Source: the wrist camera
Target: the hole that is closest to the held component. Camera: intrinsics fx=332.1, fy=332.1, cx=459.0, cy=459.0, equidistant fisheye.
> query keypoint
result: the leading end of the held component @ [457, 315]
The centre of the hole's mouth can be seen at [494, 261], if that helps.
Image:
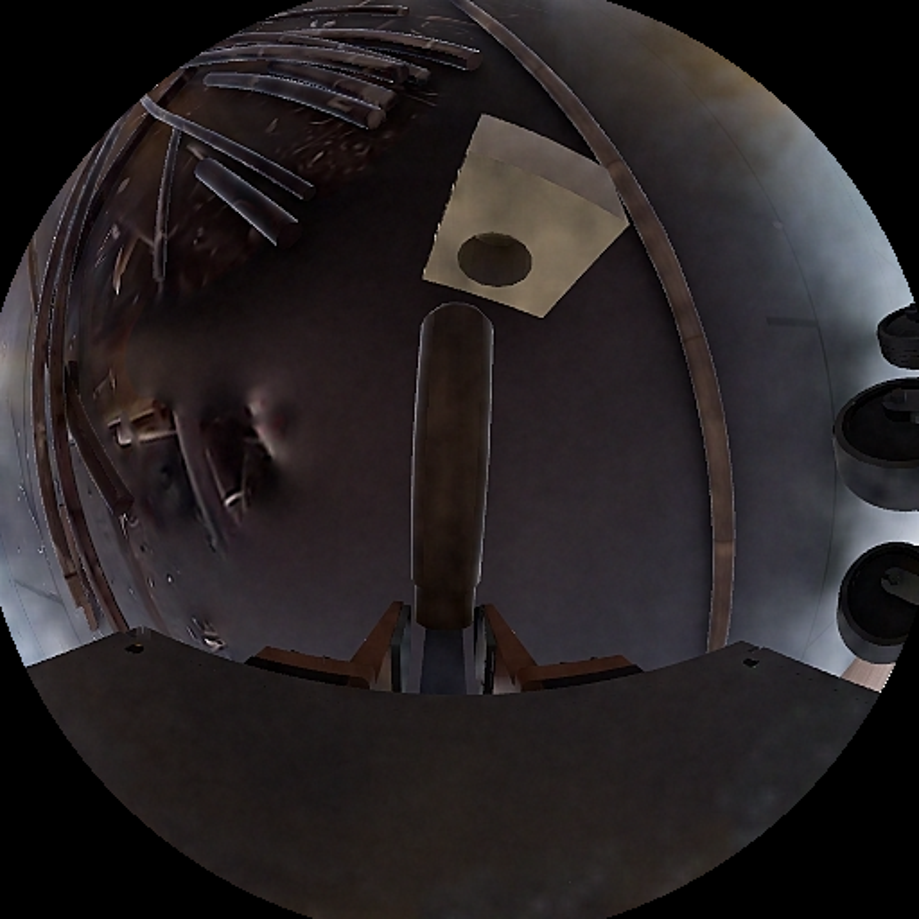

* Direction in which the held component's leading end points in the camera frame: [0.04, -0.99, 0.12]
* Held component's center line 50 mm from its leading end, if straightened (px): [437, 426]
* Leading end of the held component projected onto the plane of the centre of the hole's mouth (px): [465, 274]
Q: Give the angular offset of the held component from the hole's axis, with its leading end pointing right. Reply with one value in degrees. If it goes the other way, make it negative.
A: -6.0
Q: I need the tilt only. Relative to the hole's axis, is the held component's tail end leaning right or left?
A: Right
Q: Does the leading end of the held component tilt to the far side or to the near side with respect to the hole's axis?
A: Near side
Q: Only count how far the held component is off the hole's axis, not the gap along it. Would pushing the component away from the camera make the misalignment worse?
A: Yes
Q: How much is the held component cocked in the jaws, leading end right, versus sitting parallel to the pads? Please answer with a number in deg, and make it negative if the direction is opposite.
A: 0.5
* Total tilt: 9.9 degrees
